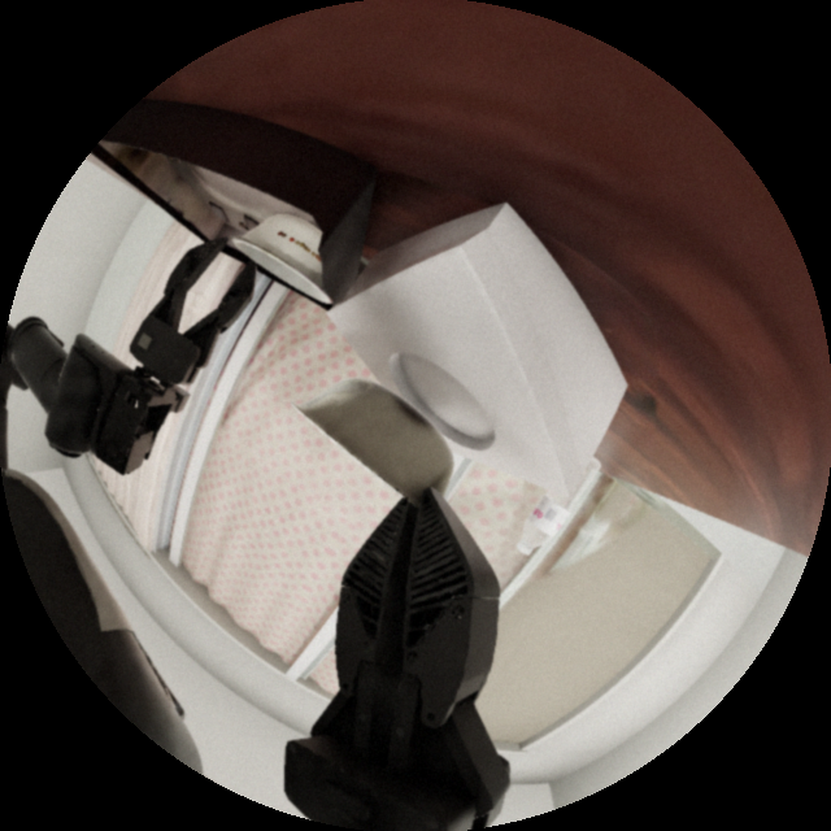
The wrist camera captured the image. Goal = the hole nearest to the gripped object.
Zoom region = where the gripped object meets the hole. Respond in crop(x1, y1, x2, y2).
crop(270, 260, 510, 500)
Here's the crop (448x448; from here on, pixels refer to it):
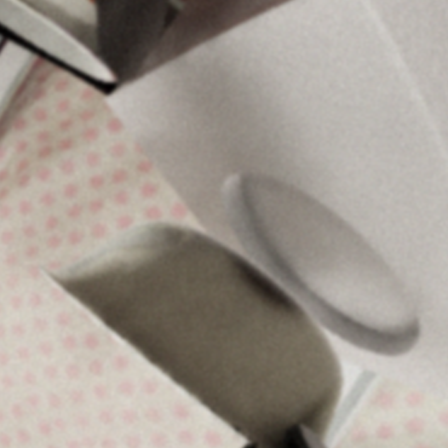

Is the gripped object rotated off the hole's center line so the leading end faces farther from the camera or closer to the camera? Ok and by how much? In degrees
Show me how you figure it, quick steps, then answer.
If it were straight, the gripped object would be seen about 74° from end-on
It's seen about 76° from end-on
Its tail end leans 76 - 74 = 2° farther from the camera, so its leading end points closer to the camera
Answer: 2 degrees closer

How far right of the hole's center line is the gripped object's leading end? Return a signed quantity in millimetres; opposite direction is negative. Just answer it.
-10.6

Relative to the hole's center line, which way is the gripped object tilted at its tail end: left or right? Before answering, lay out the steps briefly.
Leading end at (255, 289)
30 mm back along its center line: (196, 361)
If it were straight, that would be at (191, 356)
The difference has a component of 6.6 px right
At about 3.2 px/mm, that's 6.6 / 3.2 = 2.1 mm
Its tail end leans asin(2.1 / 30) = 4° that way, so its leading end points left
Answer: right

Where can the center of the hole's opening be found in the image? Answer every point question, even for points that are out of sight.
(314, 271)

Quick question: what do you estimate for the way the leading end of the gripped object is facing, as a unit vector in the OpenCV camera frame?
[0.61, -0.75, 0.26]

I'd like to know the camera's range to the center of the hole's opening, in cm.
18.7 cm

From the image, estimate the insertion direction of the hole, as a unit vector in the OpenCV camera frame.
[0.65, -0.70, 0.29]

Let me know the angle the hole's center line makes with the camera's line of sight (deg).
68

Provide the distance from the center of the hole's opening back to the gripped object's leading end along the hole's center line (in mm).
21.1

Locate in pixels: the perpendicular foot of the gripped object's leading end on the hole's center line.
(274, 314)

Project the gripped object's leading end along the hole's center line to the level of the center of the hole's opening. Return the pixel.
(296, 245)
